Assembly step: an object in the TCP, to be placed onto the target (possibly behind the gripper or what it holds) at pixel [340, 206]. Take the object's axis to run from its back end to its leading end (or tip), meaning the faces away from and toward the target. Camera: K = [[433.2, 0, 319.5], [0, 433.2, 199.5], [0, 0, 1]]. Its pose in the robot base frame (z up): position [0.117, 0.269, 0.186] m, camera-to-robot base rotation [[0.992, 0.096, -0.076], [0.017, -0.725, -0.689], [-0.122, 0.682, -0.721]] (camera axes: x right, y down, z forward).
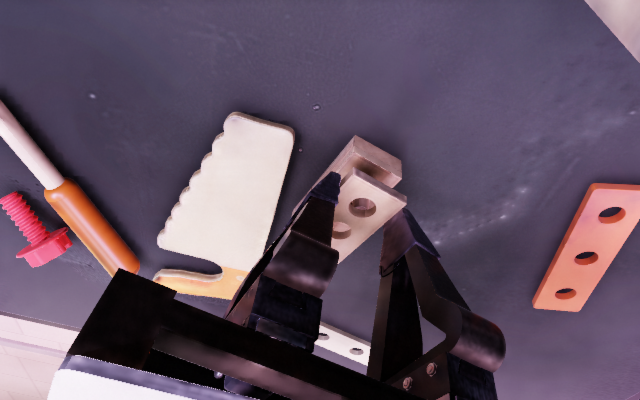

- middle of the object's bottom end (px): (338, 223)
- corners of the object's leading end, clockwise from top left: (353, 166), (406, 196), (326, 267), (280, 246)
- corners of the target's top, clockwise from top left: (353, 150), (402, 179), (329, 250), (286, 229)
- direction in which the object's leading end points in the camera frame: [0.13, -0.69, 0.71]
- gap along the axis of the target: 22 mm
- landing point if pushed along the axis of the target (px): (342, 193)
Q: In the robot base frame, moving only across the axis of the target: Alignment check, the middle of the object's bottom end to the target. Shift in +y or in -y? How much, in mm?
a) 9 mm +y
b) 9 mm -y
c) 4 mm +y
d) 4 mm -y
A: b
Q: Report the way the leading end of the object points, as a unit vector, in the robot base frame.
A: [0.01, 0.02, -1.00]
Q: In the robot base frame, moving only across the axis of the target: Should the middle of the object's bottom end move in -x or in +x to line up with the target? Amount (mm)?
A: 0 mm
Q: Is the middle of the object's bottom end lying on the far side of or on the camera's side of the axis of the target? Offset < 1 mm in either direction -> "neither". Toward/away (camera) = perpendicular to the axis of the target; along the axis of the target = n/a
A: camera's side
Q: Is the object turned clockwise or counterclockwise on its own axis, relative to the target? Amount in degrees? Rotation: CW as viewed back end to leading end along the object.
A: clockwise, 0.5°
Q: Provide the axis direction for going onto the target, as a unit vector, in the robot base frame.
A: [0.00, 0.00, -1.00]
